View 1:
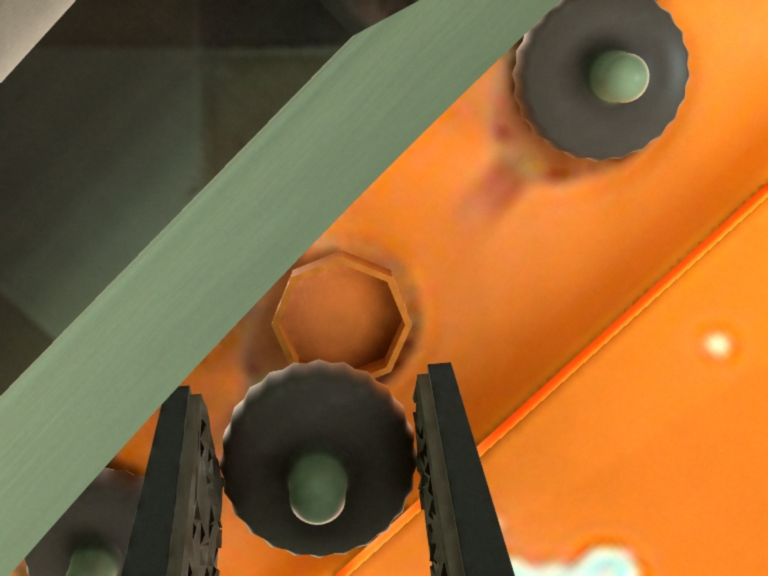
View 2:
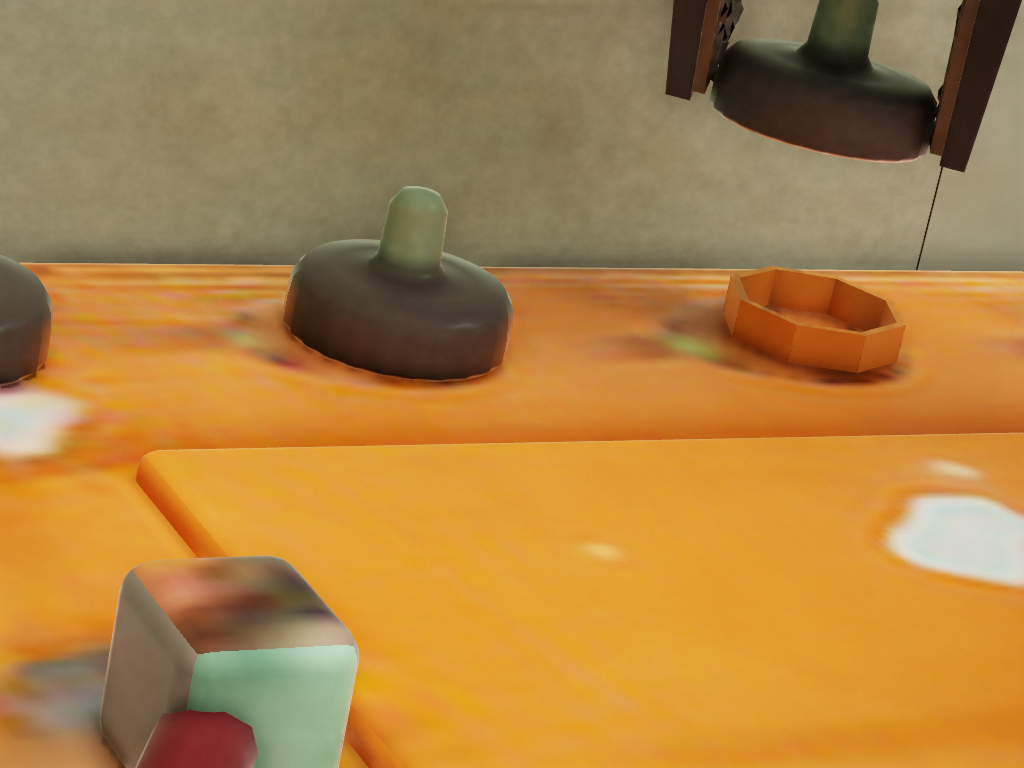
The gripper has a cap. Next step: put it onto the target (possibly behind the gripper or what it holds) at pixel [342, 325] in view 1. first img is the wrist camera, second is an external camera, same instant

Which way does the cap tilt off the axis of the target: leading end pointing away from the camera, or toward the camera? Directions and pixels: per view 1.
away
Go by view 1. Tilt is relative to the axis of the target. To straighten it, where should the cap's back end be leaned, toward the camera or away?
It should be leaned away from the camera.
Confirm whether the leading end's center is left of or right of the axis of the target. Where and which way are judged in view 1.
left
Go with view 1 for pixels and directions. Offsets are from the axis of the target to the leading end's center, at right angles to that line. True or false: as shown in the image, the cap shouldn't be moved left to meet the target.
True
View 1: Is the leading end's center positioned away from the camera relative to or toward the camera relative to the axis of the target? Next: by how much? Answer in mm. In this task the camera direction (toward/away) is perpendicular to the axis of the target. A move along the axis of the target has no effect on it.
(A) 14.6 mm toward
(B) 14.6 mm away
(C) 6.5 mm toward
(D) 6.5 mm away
B
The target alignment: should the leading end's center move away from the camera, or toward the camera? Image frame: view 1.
toward
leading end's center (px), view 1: x=319, y=450
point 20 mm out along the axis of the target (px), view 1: x=342, y=355
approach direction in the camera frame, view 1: [-0.04, -0.26, 0.97]
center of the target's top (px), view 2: x=817, y=300
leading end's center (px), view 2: x=817, y=129
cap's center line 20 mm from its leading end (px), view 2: x=847, y=9
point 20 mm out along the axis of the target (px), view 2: x=844, y=188
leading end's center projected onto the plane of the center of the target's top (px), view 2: x=773, y=316
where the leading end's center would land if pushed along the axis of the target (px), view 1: x=322, y=387
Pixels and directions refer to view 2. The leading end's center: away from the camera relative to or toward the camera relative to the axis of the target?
toward
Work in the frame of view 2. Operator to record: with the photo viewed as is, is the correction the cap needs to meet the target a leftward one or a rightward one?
Rightward
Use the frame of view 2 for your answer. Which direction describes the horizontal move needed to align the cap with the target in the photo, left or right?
Right
